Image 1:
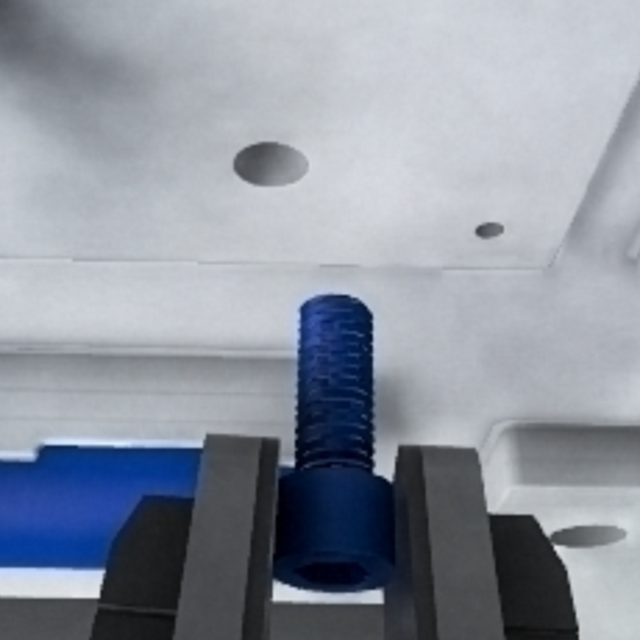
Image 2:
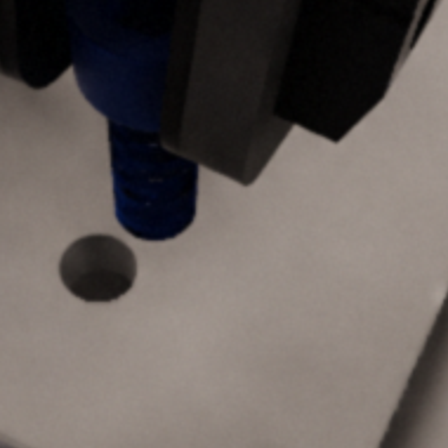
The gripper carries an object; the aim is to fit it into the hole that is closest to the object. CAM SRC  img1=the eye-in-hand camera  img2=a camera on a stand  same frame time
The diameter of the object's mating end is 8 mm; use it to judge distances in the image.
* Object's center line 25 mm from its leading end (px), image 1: x=333, y=539
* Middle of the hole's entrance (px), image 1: x=271, y=166
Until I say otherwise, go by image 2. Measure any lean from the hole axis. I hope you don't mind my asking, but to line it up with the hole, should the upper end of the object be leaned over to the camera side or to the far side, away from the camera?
Camera side
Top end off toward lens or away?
away
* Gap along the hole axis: 20.0 mm
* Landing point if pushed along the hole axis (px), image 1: x=333, y=166
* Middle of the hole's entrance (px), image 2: x=98, y=267
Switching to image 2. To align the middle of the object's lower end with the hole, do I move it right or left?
Left
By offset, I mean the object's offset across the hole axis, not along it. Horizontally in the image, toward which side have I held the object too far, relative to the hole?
The right.
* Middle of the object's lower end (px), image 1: x=336, y=312
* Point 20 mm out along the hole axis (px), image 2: x=87, y=178
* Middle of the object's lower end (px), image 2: x=155, y=208
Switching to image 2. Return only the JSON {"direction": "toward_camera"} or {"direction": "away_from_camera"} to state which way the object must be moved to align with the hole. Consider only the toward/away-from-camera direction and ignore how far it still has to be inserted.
{"direction": "away_from_camera"}
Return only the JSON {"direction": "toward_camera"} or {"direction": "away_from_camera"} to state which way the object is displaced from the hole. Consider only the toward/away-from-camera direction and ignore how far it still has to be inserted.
{"direction": "toward_camera"}
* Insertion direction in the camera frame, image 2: [-0.17, 0.39, 0.91]
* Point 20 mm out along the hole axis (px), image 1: x=267, y=312
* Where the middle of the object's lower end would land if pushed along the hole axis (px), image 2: x=156, y=292
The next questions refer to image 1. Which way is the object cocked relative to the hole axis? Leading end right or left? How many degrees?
Right, 2°
